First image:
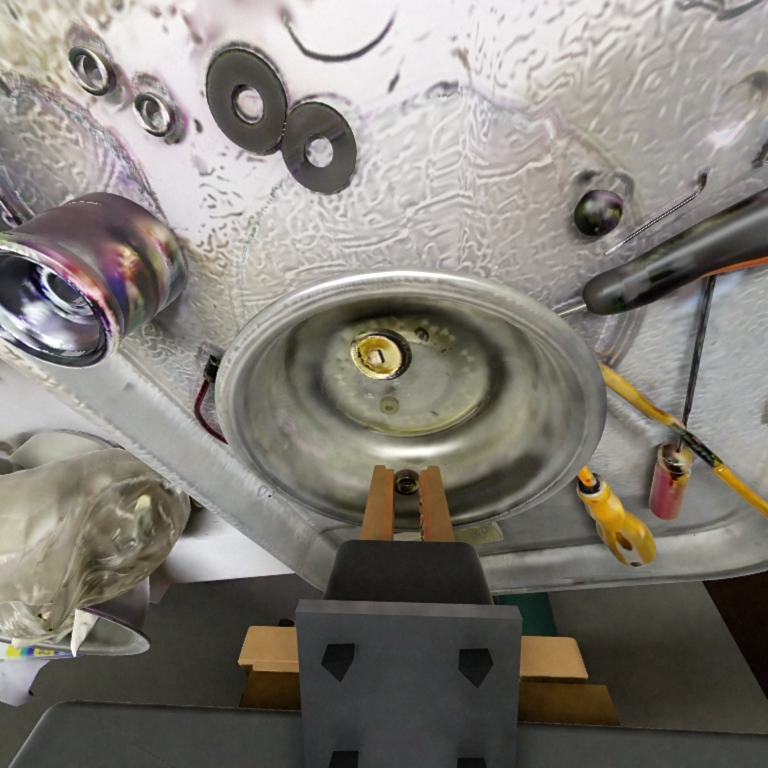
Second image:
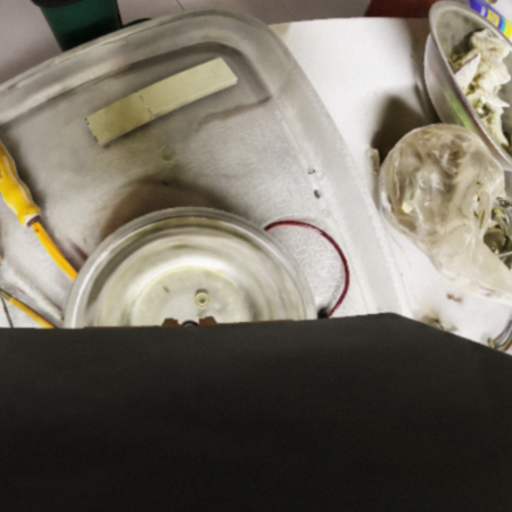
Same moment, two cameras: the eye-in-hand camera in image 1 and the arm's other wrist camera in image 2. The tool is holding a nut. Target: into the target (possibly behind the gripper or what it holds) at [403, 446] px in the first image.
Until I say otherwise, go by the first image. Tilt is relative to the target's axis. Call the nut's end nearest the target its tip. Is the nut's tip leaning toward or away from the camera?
It's leaning away from the camera.
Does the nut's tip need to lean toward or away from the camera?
It needs to lean toward the camera.
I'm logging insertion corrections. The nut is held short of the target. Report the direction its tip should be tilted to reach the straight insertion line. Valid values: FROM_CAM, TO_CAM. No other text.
TO_CAM
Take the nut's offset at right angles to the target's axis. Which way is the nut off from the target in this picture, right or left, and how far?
Right, 1.5 mm
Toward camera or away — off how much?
6.8 mm away from the camera.
